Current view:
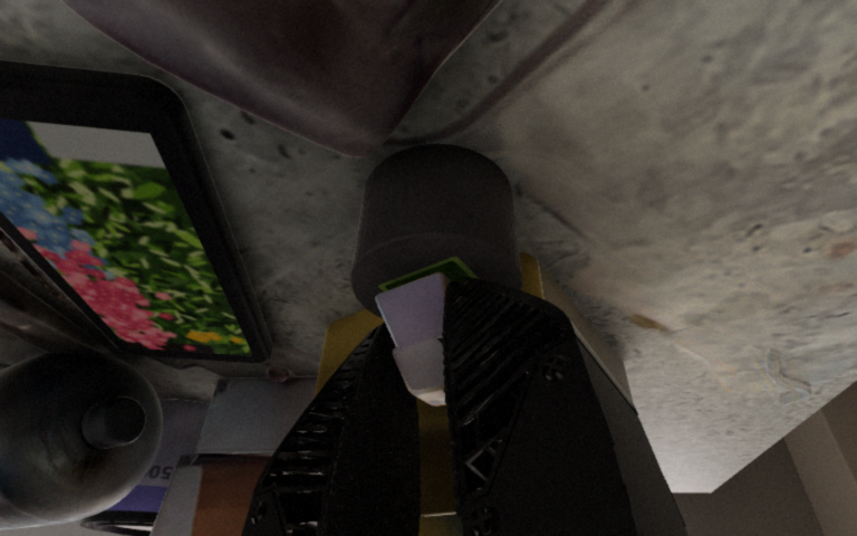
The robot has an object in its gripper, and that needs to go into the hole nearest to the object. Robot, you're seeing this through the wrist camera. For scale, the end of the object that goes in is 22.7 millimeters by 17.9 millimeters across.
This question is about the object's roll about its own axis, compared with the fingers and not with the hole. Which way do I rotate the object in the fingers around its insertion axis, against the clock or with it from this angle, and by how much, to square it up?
Against the clock, 7°
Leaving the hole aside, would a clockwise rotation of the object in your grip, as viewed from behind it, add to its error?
Yes
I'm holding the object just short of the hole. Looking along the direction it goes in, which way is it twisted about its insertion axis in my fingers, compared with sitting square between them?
Clockwise
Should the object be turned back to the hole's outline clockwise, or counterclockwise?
counterclockwise
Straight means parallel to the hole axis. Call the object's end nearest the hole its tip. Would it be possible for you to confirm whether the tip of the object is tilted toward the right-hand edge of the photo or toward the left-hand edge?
It is tilted toward the left-hand edge.
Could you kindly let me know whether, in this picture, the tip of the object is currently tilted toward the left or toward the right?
The tip is tilted toward the left.
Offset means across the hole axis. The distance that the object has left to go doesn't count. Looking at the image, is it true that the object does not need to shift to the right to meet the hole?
No
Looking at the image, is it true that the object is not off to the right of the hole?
Yes
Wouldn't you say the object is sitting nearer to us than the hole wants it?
Yes
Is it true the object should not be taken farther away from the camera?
No
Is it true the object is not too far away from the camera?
Yes
